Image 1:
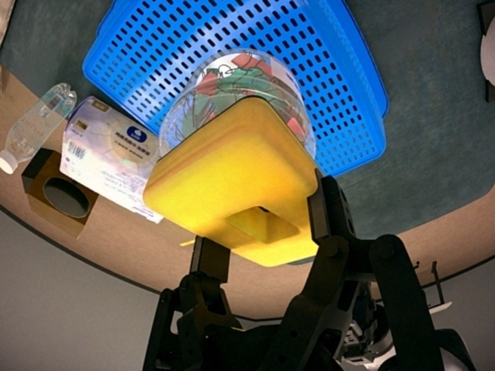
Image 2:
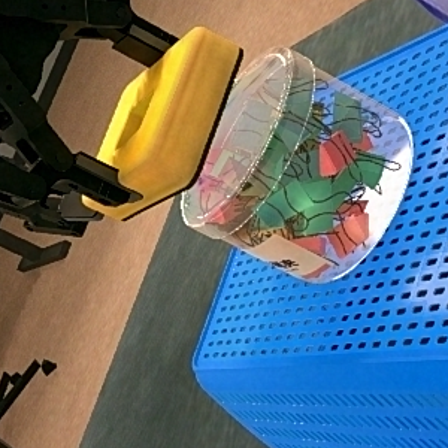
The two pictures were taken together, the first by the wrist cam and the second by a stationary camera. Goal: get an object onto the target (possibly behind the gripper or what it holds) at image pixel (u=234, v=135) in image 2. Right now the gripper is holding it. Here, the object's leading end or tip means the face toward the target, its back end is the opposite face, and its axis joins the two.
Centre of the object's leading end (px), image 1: (263, 190)
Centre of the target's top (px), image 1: (235, 157)
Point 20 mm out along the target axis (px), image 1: (232, 182)
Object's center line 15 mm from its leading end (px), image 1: (264, 212)
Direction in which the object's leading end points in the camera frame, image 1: [0.01, -0.78, 0.62]
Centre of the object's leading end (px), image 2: (179, 141)
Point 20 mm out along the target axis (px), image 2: (199, 116)
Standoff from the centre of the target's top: 19.4 mm
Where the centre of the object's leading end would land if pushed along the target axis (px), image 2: (213, 158)
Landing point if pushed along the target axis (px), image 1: (263, 167)
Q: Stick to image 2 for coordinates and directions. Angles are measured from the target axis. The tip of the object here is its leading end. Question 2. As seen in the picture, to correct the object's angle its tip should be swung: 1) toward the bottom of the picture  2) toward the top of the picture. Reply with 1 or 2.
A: 1
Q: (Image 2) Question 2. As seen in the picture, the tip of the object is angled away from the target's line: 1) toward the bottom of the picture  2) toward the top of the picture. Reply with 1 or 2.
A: 2
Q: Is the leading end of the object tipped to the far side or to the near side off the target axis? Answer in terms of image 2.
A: Near side
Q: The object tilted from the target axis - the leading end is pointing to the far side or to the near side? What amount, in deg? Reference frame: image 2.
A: 3° to the near side
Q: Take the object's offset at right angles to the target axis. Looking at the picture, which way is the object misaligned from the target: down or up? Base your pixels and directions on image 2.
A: Down
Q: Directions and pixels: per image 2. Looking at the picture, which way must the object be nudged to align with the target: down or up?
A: Up
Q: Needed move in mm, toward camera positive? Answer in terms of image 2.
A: 11.9 mm
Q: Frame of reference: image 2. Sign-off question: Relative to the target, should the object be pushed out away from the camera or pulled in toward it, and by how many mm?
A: In toward the camera, 11.9 mm
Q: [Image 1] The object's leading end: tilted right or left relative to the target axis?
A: Left
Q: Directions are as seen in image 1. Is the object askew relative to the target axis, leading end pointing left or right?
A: Left
